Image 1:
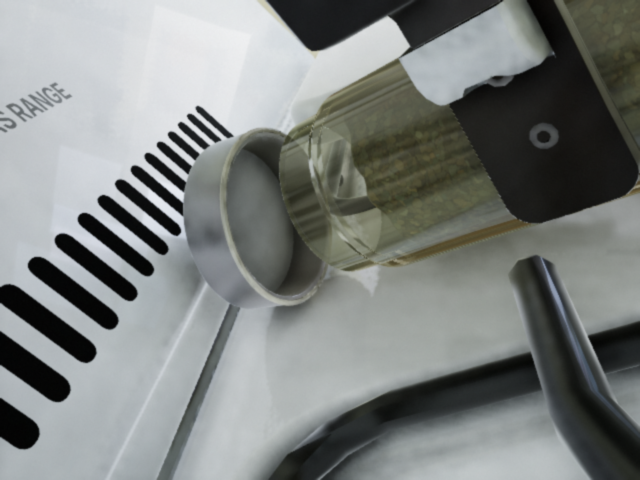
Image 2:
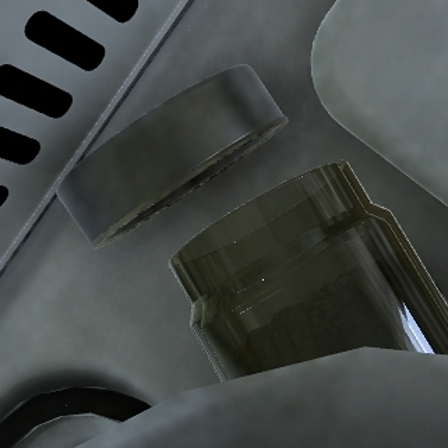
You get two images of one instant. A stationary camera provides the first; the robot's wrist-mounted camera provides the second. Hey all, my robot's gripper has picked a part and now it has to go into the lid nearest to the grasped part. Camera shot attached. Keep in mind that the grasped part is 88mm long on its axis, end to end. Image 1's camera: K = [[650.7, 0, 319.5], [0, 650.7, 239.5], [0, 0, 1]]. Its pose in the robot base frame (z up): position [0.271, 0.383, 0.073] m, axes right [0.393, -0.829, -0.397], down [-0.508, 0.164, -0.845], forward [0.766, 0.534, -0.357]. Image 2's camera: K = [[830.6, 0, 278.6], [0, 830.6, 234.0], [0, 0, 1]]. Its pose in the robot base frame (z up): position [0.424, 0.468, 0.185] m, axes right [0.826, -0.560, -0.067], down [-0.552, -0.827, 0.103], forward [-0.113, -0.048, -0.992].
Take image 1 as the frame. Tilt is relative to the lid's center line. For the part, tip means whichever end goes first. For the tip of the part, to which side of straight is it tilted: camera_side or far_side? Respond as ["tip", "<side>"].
["tip", "far_side"]

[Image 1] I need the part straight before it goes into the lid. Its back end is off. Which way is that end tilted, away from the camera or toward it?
Toward the camera.

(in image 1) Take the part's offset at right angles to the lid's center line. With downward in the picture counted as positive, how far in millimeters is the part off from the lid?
-2.1 mm

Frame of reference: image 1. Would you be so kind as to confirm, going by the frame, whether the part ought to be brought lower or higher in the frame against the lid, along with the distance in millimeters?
Lower, 2.1 mm

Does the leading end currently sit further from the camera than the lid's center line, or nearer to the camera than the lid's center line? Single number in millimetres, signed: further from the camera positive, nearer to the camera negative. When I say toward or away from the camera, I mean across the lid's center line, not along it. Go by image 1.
7.5

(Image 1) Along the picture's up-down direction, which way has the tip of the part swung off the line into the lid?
Downward

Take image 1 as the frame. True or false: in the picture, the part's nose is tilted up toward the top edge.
False
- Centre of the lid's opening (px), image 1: [282, 215]
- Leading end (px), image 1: [335, 194]
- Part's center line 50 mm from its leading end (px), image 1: [517, 116]
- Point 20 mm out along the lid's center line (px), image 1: [350, 200]
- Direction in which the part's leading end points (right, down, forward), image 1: [-0.73, 0.28, 0.62]
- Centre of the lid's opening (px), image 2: [191, 185]
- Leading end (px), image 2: [257, 213]
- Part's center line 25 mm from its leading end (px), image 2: [322, 323]
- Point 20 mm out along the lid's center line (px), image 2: [248, 269]
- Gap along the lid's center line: 11.9 mm
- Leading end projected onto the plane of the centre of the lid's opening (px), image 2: [223, 163]
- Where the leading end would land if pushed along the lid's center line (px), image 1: [297, 203]

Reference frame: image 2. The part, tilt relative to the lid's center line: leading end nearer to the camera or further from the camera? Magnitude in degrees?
Further, 9.3 degrees
